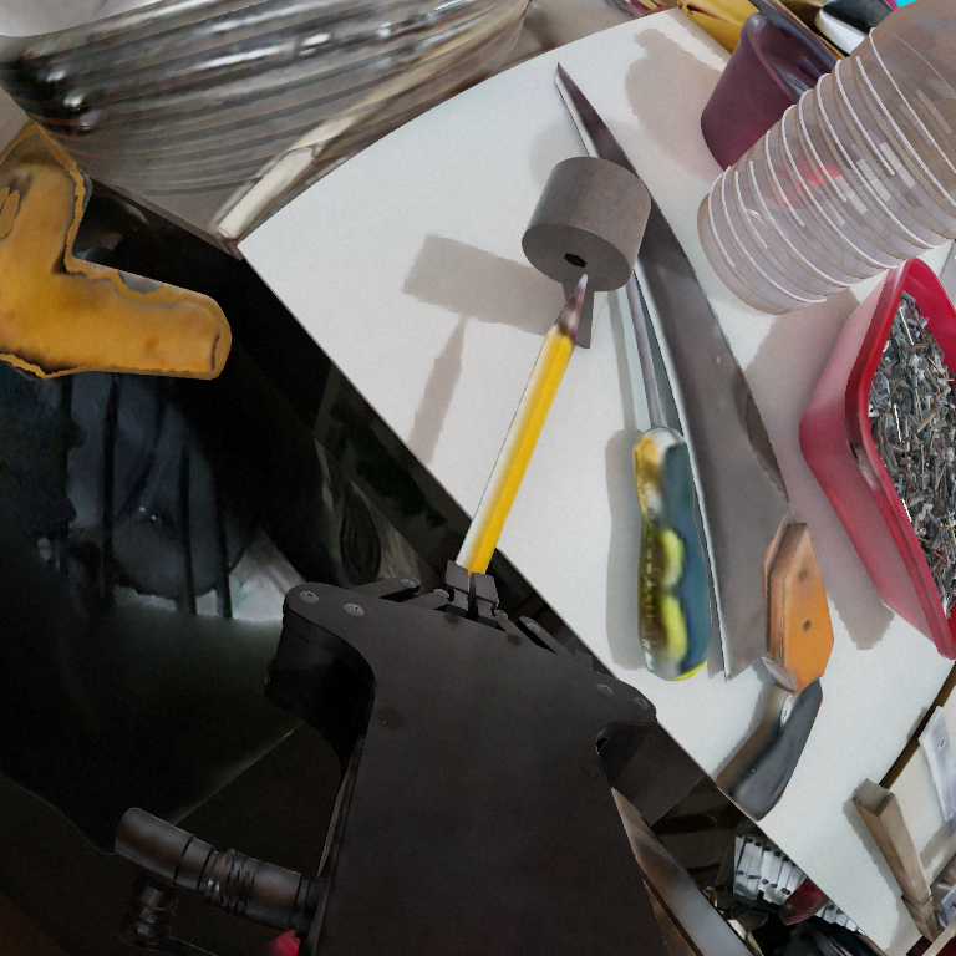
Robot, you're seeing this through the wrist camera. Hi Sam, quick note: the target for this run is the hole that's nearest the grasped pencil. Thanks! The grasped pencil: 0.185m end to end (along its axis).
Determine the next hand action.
Tilt the grasped pencil's rear end 6.4° to the near side, pivoting on its leading end. Shift the grasped pencil 4.9 mm left and 5.6 mm to the near side. Then guide it straight in.
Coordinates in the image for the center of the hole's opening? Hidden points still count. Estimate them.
[575, 260]
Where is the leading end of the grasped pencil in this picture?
[585, 274]
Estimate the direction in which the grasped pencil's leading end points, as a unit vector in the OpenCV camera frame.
[0.37, -0.93, -0.03]
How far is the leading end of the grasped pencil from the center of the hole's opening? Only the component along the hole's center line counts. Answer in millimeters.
0.8 mm
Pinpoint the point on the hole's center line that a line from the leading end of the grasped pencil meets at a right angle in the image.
[574, 262]
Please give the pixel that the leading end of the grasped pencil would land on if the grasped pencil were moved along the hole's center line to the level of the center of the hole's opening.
[586, 273]
